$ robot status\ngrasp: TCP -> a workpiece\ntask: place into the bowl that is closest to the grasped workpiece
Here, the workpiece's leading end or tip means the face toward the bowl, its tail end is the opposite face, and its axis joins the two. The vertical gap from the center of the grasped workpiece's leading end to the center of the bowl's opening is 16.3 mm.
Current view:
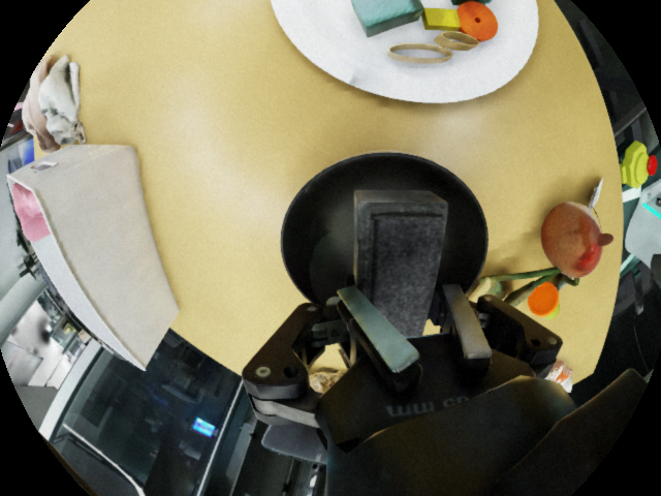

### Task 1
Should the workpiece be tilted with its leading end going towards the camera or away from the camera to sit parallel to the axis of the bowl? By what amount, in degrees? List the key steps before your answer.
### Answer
Leading end at (387, 275)
30 mm back along its center line: (395, 301)
If it were straight, that would be at (387, 306)
The difference has a component of 4.9 px towards the camera
At about 1.05 px/mm, that's 4.9 / 1.05 = 4.7 mm
Its tail end leans asin(4.7 / 30) = 9° that way, so its leading end points away from the camera
Final answer: 9 degrees towards
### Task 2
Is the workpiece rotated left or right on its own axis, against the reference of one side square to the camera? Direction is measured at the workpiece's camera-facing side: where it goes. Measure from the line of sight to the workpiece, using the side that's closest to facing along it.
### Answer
right
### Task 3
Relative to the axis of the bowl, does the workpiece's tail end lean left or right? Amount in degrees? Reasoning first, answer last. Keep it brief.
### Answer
Leading end at (387, 275)
30 mm back along its center line: (395, 301)
If it were straight, that would be at (387, 306)
The difference has a component of 7.8 px right
At about 1.57 px/mm, that's 7.8 / 1.57 = 5.0 mm
Its tail end leans asin(5.0 / 30) = 10° that way, so its leading end points left
Final answer: 10 degrees right
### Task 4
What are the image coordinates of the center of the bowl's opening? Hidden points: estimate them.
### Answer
(384, 262)
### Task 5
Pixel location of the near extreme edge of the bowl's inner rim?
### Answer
(379, 156)
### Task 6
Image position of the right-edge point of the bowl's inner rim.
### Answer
(483, 259)
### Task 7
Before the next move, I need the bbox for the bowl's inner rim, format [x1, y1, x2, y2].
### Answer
[283, 156, 485, 325]
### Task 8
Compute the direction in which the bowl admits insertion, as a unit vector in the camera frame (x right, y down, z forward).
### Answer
[0.17, -0.57, 0.80]
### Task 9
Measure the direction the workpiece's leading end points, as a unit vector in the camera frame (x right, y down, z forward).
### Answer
[0.03, -0.43, 0.90]
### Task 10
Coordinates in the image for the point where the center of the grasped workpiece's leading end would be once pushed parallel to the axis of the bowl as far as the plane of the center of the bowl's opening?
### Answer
(387, 261)
